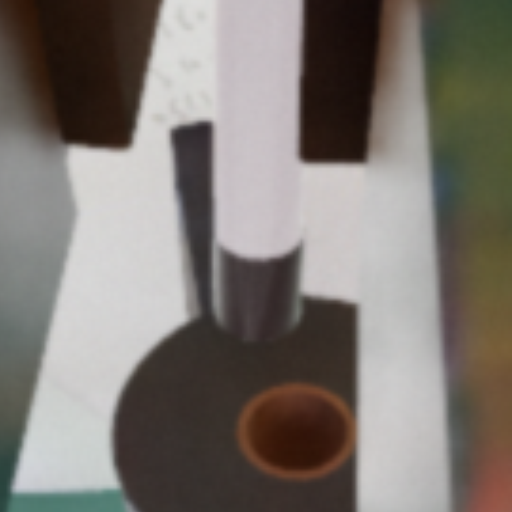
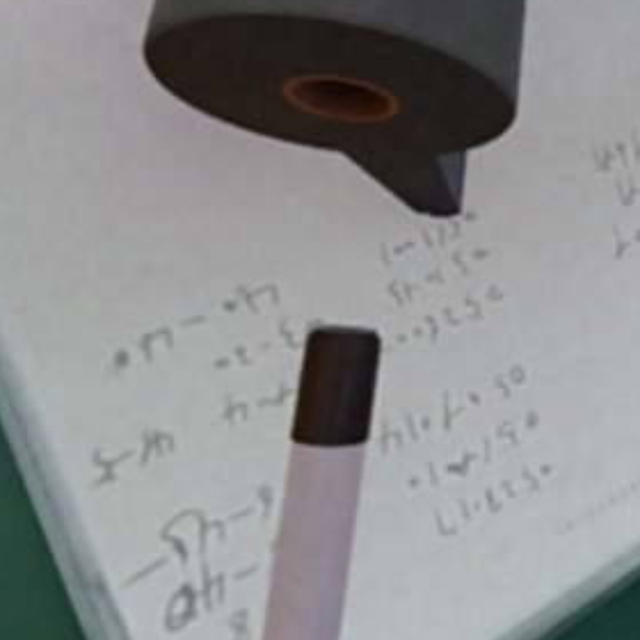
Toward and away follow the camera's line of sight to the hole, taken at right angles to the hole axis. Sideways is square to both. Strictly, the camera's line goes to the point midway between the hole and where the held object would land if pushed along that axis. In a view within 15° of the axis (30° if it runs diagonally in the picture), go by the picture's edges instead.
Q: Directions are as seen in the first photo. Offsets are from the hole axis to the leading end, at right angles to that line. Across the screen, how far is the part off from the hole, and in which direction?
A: 4.3 mm to the left

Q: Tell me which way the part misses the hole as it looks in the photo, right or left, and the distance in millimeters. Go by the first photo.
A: Left, 4.3 millimeters

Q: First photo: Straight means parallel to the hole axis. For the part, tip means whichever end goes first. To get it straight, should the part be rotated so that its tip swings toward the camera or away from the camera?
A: Away from the camera

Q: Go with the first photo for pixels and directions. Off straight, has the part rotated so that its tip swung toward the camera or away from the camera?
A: Toward the camera
